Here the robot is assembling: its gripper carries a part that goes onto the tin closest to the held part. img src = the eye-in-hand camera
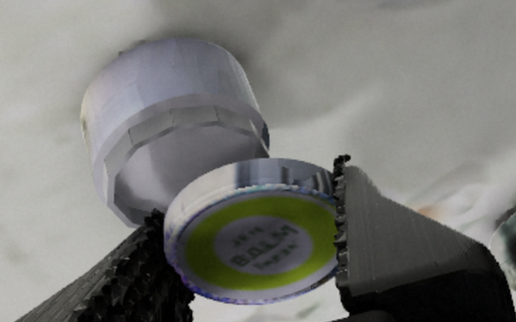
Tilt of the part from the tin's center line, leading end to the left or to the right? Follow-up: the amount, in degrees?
right, 12 deg

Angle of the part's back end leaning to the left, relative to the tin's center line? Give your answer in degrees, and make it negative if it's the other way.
+12

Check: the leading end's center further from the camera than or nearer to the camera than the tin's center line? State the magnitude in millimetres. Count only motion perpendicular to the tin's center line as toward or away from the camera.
further, 6.4 mm

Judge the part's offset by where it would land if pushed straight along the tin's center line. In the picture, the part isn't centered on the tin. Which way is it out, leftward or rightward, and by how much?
Rightward, 11.2 mm

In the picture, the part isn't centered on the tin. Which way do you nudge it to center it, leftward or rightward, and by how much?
Leftward, 11.2 mm

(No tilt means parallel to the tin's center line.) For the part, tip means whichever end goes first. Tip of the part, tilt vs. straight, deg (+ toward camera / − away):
-3°

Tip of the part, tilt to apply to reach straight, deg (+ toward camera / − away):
3°

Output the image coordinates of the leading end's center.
[261, 224]

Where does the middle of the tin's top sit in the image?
[190, 180]

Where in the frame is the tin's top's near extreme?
[169, 127]

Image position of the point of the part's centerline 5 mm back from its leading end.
[262, 243]

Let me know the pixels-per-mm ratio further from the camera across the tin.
3.0

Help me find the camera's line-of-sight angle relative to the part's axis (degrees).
52 deg

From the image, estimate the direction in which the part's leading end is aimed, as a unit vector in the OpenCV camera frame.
[-0.13, -0.71, 0.69]

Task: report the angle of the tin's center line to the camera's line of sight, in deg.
50 deg

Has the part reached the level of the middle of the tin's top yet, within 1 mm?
no

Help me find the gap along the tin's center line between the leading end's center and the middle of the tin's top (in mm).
12.2 mm

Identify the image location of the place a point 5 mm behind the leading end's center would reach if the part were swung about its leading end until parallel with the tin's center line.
[267, 242]

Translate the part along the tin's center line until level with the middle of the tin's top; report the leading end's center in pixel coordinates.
[245, 181]

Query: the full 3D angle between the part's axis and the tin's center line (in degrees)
12 deg
